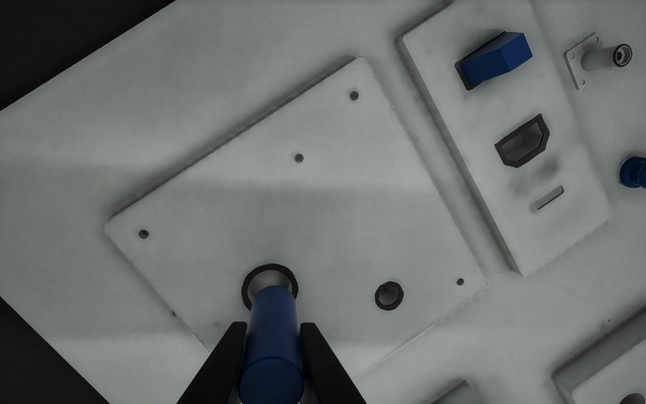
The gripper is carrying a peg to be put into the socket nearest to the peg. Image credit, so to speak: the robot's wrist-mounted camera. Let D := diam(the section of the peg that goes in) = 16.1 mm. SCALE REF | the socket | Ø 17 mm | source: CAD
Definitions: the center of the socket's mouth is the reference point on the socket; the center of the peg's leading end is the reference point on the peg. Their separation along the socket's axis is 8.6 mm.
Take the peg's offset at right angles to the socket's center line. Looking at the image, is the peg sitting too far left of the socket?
No
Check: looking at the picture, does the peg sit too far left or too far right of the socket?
Too far right
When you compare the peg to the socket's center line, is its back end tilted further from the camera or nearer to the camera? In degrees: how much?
5 degrees nearer
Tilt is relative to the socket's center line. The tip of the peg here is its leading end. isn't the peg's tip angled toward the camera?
no
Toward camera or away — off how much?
2 mm away from the camera.
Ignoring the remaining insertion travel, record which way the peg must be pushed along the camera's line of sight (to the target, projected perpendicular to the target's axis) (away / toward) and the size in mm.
Toward, 2 mm
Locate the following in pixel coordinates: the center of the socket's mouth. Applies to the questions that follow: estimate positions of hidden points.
(270, 290)
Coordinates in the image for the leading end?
(274, 305)
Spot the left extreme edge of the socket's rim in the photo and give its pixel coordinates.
(247, 294)
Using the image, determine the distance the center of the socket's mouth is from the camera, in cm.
15.5 cm
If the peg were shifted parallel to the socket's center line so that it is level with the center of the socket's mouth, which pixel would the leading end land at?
(272, 295)
